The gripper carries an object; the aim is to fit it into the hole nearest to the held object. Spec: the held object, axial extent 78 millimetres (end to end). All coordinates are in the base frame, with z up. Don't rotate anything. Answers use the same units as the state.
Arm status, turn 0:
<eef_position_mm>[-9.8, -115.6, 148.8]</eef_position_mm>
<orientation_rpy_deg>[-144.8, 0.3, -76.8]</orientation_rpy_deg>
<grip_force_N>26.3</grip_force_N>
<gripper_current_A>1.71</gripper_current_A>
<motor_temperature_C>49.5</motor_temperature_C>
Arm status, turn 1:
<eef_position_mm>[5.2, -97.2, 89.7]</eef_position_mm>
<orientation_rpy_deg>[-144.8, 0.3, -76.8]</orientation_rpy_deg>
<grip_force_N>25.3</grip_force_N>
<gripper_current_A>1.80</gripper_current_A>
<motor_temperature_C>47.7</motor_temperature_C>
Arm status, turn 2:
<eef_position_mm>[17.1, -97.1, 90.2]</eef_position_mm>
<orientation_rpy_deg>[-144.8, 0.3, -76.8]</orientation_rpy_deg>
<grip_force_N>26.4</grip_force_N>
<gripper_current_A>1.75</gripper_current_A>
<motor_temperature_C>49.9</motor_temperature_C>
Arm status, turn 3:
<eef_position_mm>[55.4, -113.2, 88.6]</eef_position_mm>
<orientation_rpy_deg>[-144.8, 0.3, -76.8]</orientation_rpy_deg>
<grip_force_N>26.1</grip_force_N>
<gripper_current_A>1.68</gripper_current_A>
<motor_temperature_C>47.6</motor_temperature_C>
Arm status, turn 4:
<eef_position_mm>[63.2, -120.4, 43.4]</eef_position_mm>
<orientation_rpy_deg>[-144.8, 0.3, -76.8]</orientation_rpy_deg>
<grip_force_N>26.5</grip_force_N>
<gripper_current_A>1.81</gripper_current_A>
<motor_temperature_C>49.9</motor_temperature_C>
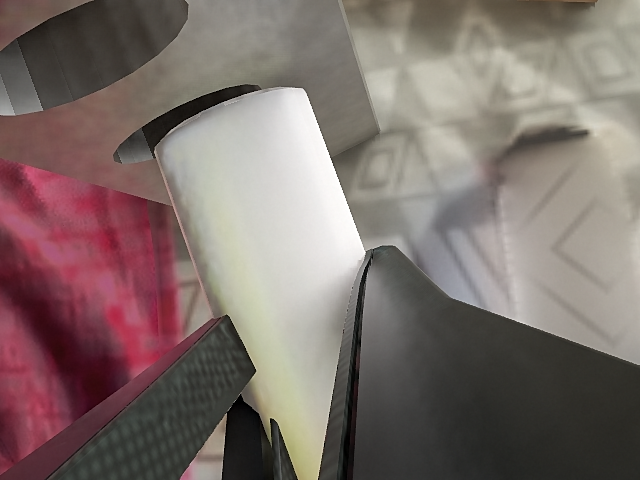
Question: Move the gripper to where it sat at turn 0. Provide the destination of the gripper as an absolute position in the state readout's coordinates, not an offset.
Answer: [-9.8, -115.6, 148.8]

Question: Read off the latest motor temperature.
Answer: 49.9 C
